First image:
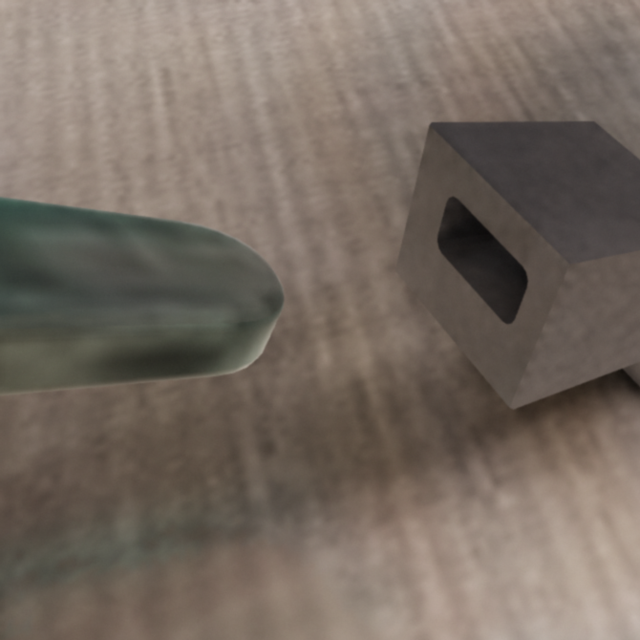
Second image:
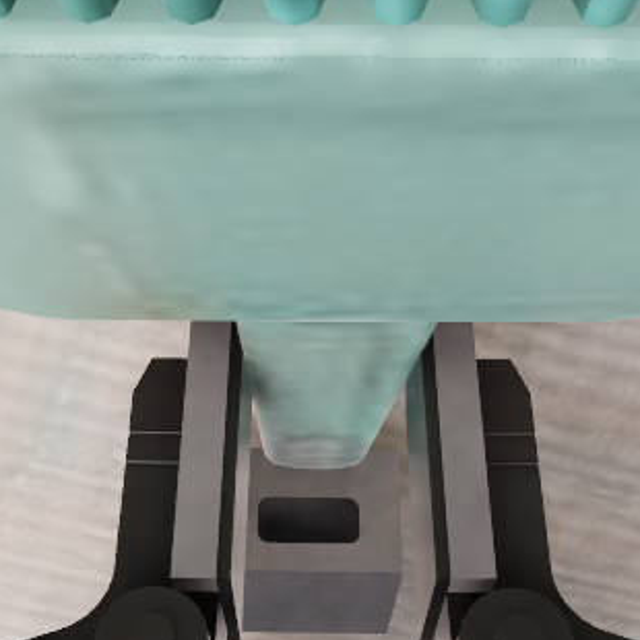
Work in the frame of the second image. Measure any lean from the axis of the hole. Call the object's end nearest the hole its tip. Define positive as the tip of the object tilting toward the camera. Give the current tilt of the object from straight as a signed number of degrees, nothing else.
-16

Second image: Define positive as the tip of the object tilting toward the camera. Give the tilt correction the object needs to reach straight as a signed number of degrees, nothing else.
16

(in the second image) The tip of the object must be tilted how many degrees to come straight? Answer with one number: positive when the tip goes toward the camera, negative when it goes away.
+16°
